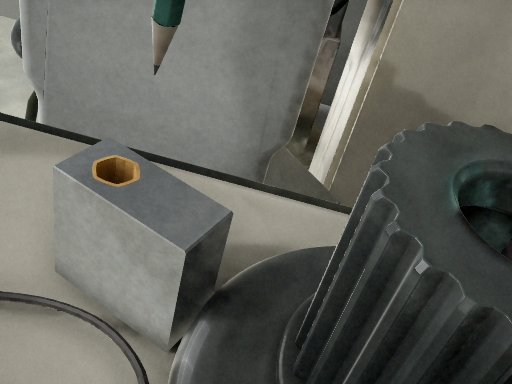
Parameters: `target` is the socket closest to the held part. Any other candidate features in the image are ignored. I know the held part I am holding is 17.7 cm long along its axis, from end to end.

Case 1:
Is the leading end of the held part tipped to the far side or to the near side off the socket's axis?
Far side

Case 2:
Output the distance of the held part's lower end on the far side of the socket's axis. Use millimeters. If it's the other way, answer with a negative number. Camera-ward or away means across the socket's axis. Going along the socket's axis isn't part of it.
+2.2

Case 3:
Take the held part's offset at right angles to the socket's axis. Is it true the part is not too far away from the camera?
No

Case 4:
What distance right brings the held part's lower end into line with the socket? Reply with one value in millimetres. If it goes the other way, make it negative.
-8.1

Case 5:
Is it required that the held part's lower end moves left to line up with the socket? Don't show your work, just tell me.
Yes

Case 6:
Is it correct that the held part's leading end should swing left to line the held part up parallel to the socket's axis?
No
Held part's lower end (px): x=154, y=74
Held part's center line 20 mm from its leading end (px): x=167, y=11
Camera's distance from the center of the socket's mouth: 17.1 cm
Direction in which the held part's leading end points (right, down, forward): [-0.29, 0.61, 0.74]
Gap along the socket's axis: 32.2 mm
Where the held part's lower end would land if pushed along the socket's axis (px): x=144, y=168
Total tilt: 11°
